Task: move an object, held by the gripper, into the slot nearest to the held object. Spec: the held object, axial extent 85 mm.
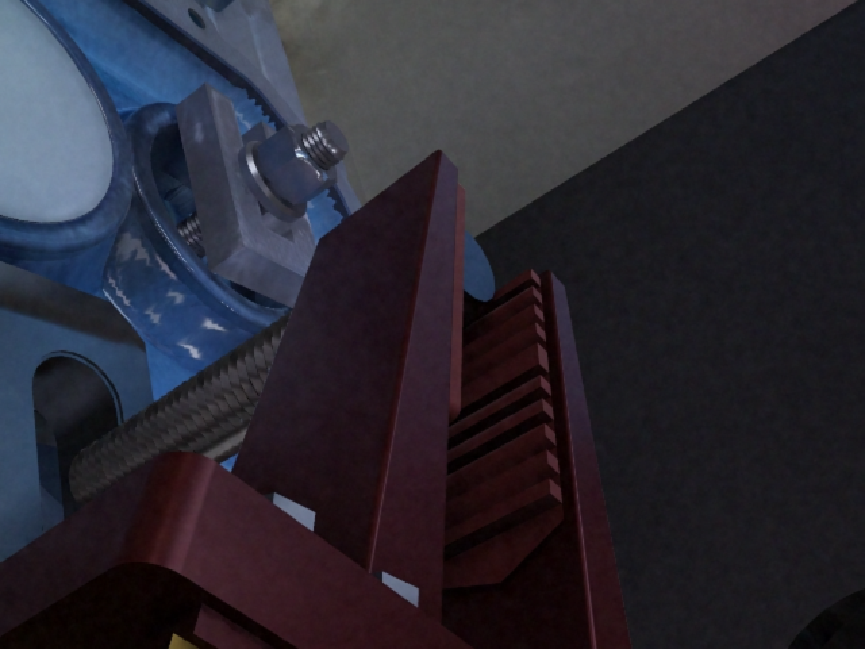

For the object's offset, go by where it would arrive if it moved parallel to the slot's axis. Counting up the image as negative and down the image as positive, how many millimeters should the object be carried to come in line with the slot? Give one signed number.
-3.5 mm
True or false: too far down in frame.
True
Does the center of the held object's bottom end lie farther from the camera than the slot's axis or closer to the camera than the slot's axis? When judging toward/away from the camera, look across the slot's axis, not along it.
farther
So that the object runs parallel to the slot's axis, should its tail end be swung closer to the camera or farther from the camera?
farther
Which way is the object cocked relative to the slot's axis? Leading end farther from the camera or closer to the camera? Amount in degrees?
farther, 9 deg
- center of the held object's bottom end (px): (106, 482)
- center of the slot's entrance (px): (86, 472)
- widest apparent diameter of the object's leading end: 82 px
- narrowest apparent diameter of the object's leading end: 69 px
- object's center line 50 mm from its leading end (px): (291, 368)
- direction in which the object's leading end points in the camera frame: [-0.76, 0.44, 0.48]
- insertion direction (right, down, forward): [-0.81, 0.48, 0.34]
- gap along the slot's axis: 2.0 mm
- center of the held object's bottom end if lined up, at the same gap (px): (94, 467)
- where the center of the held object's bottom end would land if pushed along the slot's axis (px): (99, 486)
